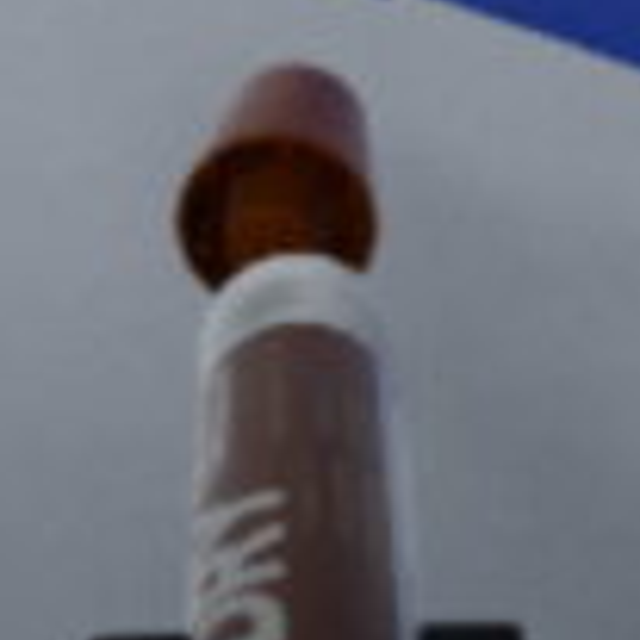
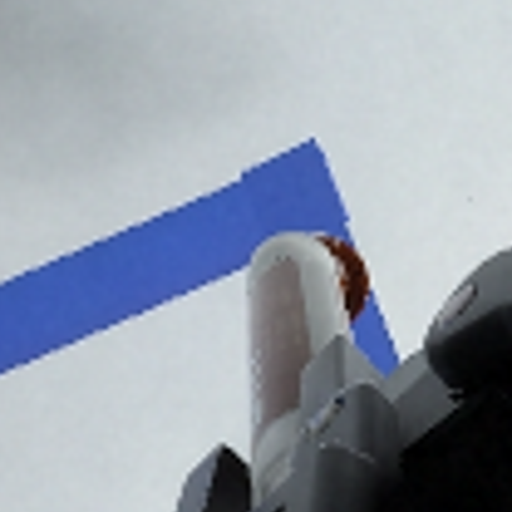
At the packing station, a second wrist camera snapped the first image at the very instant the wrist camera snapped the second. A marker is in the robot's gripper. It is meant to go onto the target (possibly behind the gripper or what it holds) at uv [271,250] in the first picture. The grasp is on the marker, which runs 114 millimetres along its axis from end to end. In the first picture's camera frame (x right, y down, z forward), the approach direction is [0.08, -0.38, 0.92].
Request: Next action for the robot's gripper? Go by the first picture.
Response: Tilt the marker's rear end 4° left and 7° away from the camera, pivoting on its leading end. Shift the marker 4.1 mm left and 6.5 mm towards the camera. Then slide it straight on.
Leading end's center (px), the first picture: (298, 343)
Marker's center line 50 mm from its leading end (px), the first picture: (303, 586)
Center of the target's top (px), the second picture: (324, 290)
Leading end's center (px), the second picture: (291, 276)
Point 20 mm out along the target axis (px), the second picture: (331, 310)
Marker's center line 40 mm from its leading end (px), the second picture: (301, 353)
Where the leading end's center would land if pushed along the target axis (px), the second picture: (290, 272)
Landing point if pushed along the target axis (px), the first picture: (302, 320)
